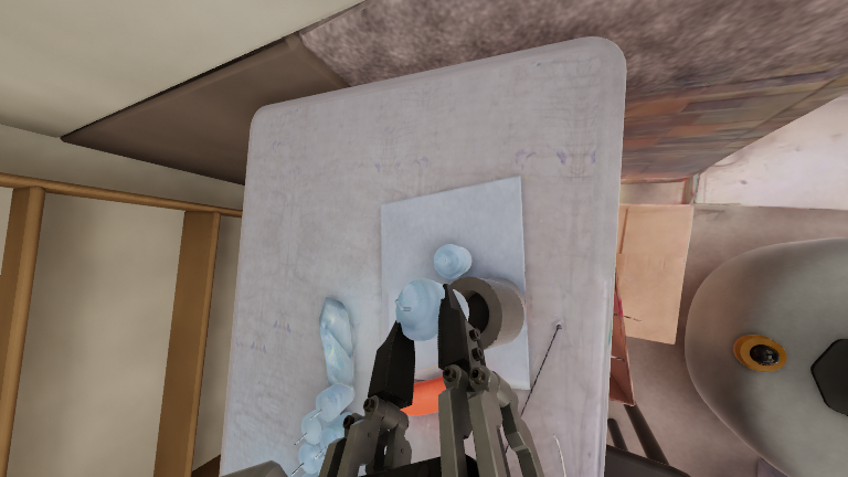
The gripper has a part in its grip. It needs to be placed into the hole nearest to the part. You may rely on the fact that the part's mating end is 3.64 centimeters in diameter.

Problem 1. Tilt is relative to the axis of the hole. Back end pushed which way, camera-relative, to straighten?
Away from the camera.

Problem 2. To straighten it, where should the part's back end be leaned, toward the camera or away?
It should be leaned away from the camera.

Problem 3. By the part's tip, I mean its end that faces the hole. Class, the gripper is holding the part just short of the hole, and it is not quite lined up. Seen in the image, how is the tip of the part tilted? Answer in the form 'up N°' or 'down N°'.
down 3°

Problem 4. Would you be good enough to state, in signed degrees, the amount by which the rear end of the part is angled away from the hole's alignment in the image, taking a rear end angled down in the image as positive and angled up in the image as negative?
-3°

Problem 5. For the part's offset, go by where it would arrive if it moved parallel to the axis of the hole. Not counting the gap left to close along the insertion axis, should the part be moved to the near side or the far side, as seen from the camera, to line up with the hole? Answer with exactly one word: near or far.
far
